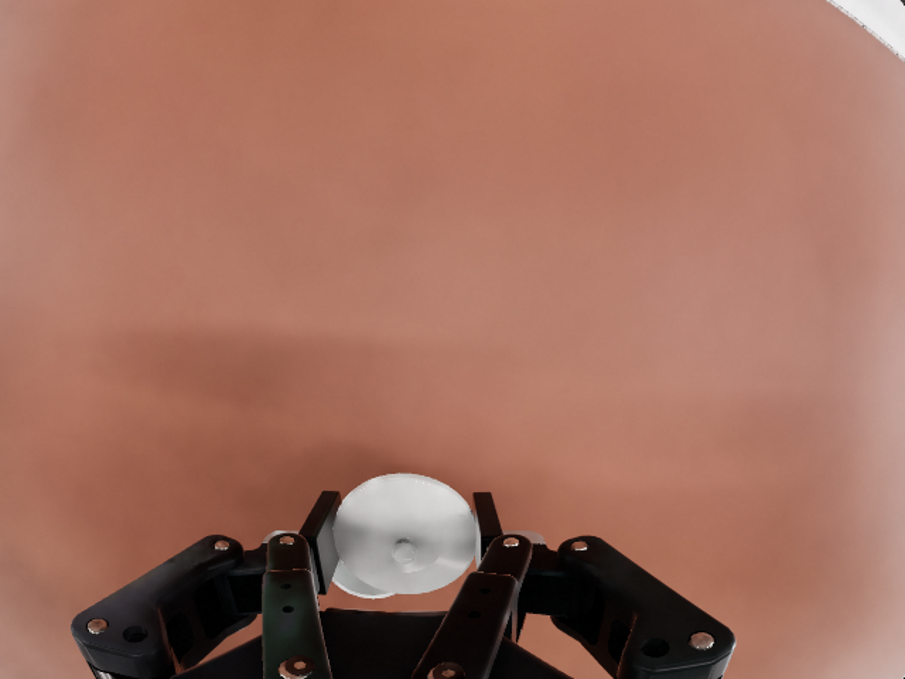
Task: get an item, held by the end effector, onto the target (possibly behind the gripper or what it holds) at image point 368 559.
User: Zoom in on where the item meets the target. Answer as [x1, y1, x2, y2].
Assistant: [270, 369, 580, 679]
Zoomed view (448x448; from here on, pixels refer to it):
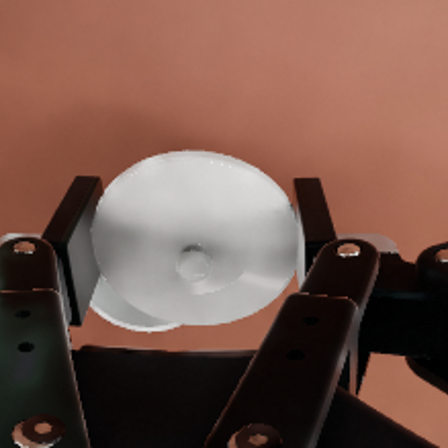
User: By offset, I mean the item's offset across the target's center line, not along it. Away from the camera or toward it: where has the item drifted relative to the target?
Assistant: Toward it
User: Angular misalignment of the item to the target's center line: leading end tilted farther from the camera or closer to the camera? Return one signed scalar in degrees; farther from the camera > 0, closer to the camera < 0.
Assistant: -8
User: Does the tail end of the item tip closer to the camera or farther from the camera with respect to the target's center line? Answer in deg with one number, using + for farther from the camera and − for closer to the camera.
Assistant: +8
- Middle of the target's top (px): (141, 275)
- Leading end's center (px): (195, 239)
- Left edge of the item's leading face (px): (93, 218)
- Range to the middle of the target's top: 20.1 cm
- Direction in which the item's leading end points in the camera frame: [-0.06, -0.15, 0.99]
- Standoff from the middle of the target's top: 28.9 mm
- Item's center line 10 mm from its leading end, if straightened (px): (193, 258)
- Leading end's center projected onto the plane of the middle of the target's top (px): (201, 196)
